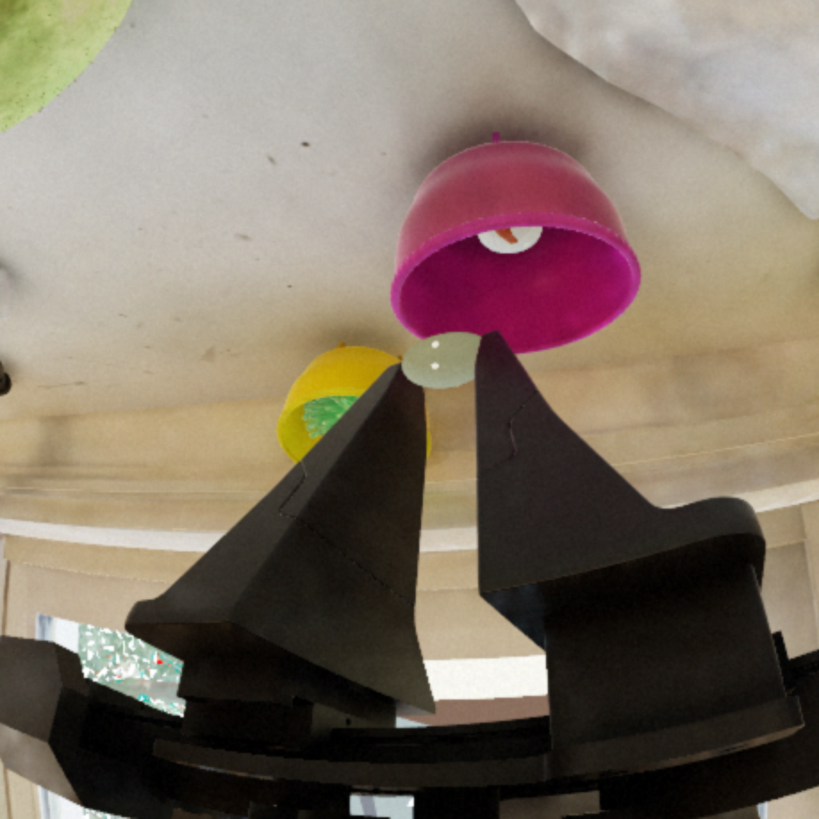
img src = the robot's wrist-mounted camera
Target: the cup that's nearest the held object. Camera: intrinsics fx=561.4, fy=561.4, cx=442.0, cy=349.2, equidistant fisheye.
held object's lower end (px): [444, 348]
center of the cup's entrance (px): [517, 301]
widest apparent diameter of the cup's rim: 233 px
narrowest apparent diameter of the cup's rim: 123 px
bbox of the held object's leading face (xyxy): [401, 327, 486, 366]
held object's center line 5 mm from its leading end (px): [448, 368]
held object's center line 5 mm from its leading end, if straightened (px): [445, 368]
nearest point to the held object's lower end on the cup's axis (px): [522, 343]
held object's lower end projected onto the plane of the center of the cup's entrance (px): [442, 305]

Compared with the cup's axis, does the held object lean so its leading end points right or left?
left

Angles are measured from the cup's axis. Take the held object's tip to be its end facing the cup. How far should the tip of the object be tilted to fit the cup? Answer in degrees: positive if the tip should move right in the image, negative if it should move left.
+8°

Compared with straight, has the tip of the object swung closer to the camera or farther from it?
closer

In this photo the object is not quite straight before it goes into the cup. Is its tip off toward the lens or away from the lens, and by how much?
Toward the lens, 2°
